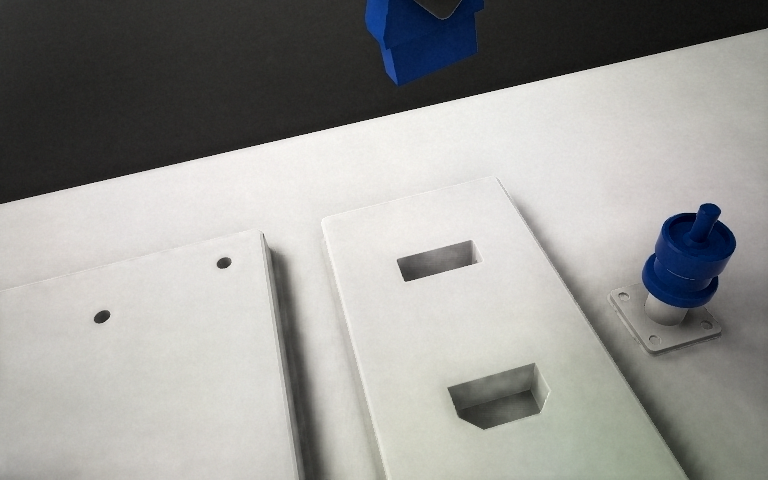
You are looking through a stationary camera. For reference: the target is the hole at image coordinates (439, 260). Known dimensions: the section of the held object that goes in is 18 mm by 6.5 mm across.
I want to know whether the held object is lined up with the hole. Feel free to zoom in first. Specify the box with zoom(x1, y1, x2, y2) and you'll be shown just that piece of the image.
zoom(280, 0, 670, 390)
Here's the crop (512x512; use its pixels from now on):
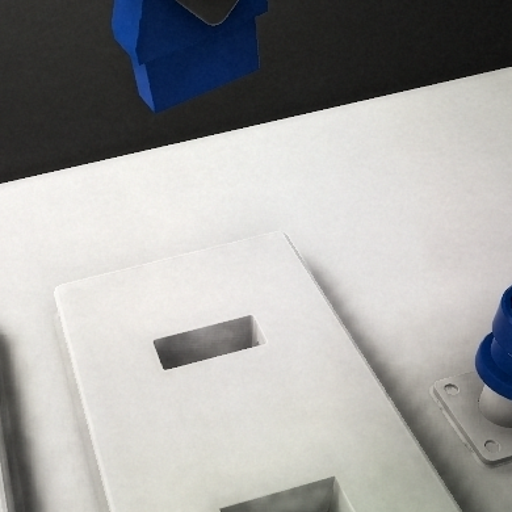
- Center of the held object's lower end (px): [199, 81]
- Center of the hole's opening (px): [209, 341]
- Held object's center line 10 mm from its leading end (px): [189, 22]
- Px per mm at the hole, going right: 5.5
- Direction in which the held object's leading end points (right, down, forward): [0.20, 0.63, 0.75]
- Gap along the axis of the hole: 42.4 mm
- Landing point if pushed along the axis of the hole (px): [205, 277]
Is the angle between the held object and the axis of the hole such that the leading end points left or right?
Right
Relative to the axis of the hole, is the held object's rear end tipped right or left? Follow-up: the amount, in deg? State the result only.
6 degrees left
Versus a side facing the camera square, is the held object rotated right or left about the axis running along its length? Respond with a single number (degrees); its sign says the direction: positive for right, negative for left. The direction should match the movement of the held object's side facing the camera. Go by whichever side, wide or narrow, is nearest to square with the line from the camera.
21
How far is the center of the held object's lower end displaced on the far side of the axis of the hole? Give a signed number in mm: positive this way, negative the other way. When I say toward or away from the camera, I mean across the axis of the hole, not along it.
16.9
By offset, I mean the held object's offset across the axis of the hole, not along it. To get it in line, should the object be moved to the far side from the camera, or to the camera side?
To the camera side, 16.9 mm.
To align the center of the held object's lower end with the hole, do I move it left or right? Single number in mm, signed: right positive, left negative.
0.3
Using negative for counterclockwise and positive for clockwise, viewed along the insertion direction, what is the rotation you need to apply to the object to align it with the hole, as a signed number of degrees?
+8°
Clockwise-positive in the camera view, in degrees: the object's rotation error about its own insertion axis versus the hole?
-8°
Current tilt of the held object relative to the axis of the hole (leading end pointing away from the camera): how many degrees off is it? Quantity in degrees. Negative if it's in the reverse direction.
4
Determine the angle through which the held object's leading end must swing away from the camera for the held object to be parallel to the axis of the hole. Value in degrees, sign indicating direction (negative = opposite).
-4
